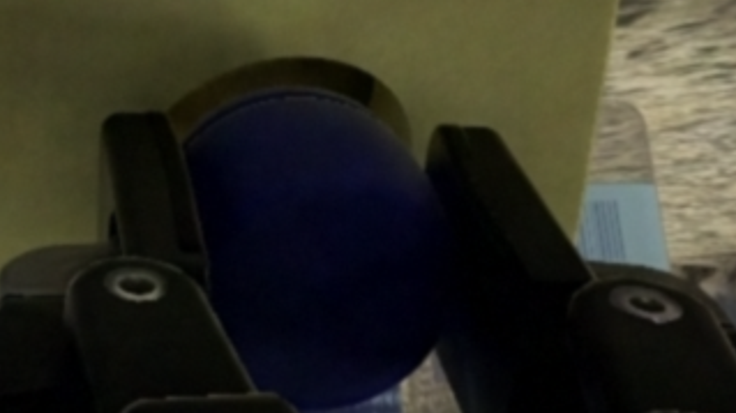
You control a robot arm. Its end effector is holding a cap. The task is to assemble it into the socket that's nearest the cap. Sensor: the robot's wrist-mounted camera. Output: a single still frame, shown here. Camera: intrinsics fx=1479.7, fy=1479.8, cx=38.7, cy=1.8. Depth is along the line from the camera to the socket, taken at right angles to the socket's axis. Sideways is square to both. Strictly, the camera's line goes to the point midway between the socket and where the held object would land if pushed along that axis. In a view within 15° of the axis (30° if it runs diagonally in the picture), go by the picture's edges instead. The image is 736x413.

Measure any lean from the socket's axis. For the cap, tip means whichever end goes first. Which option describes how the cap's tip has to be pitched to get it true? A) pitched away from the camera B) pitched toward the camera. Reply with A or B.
B
